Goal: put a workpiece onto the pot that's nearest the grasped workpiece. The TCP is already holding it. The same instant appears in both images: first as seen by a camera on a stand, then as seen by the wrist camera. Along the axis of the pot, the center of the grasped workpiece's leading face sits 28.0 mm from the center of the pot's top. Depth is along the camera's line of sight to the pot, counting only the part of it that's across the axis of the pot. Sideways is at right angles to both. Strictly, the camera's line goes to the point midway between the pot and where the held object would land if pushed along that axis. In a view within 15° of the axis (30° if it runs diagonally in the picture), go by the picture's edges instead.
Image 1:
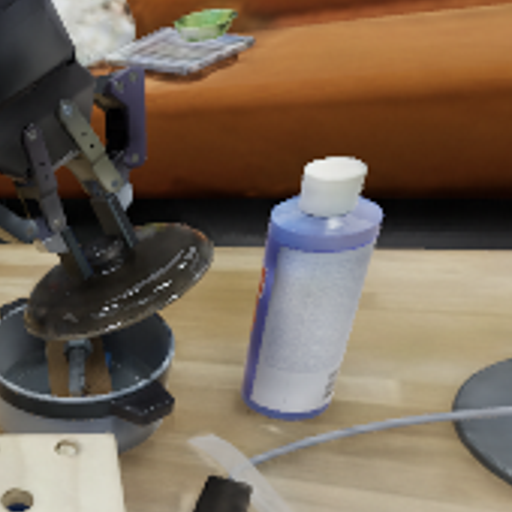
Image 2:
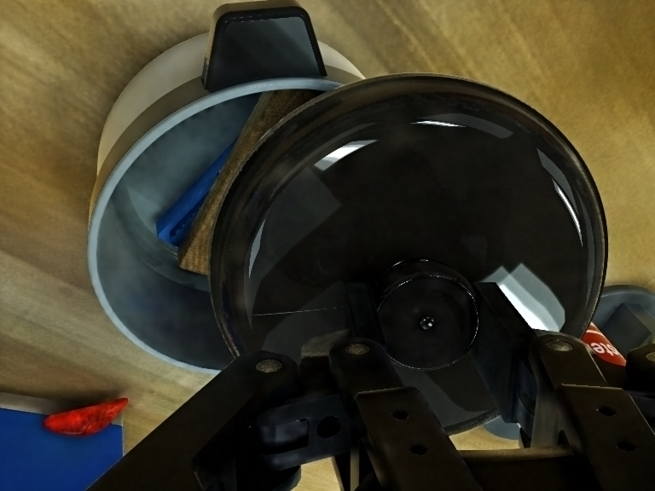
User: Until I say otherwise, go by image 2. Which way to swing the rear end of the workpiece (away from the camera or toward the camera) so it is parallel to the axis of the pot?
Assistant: away
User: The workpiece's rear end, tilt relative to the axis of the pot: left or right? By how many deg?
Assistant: left, 7 deg
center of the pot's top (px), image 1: (74, 341)
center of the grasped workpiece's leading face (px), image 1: (112, 285)
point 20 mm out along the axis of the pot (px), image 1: (74, 318)
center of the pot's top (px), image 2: (281, 253)
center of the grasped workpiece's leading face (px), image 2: (406, 274)
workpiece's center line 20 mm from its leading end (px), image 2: (417, 303)
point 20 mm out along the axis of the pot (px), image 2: (294, 291)
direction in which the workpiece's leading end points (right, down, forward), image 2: [-0.03, -0.37, 0.93]
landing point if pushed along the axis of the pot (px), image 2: (376, 224)
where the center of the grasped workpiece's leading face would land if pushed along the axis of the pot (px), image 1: (111, 319)
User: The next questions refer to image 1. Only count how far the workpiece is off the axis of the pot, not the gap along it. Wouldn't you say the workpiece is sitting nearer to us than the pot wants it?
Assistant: No
